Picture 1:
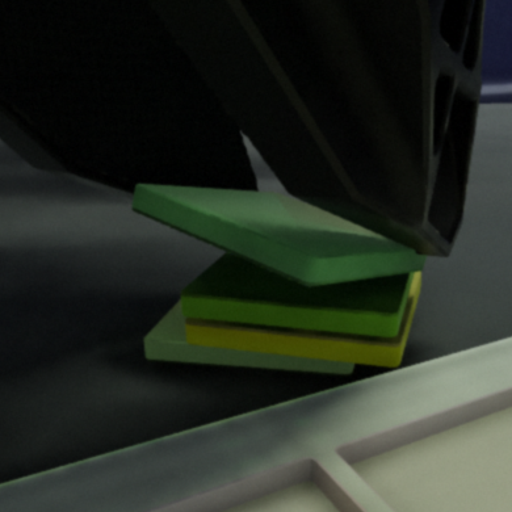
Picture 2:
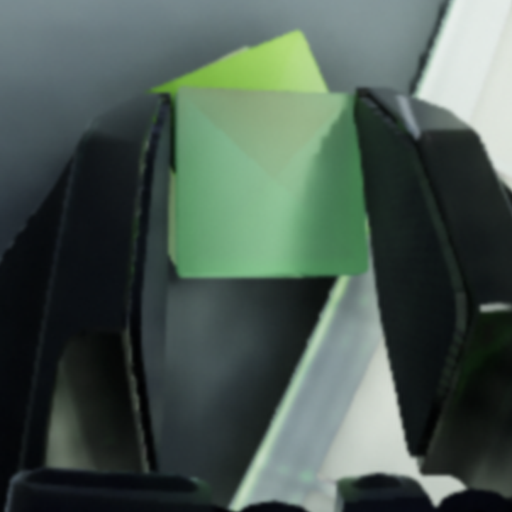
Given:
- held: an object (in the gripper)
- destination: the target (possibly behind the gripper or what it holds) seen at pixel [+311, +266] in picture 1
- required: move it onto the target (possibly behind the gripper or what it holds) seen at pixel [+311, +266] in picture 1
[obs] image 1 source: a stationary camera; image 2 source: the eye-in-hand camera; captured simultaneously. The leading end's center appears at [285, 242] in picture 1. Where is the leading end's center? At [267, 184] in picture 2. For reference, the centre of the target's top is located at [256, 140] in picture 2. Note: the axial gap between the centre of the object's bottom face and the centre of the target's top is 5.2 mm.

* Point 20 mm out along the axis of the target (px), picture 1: [312, 114]
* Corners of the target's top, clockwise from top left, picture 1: [176, 292], [248, 231], [419, 245], [398, 313]
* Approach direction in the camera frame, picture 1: [-0.03, 0.93, 0.37]
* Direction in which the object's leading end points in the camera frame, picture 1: [-0.25, 0.93, 0.25]
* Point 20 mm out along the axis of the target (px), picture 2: [274, 125]
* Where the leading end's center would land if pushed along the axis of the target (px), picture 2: [263, 186]
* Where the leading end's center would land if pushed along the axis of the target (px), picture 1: [286, 281]
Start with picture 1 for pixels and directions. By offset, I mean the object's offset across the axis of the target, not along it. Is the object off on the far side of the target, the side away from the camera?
No
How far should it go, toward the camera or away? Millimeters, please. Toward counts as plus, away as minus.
-6 mm
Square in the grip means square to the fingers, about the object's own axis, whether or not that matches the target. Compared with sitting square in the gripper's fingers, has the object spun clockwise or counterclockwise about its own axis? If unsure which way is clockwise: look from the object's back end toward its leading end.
Counterclockwise
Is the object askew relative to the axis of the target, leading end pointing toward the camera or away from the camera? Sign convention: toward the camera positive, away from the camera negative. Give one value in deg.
5
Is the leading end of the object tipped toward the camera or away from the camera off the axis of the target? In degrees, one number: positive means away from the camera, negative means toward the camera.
-5
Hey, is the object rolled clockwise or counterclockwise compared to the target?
Clockwise
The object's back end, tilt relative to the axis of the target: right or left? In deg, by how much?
Right, 13°
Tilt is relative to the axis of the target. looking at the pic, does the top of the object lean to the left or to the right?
right
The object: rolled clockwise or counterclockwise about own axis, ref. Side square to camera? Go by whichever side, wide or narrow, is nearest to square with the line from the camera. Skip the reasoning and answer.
Clockwise
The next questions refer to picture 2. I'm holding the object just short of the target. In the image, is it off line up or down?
down
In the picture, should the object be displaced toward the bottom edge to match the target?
No
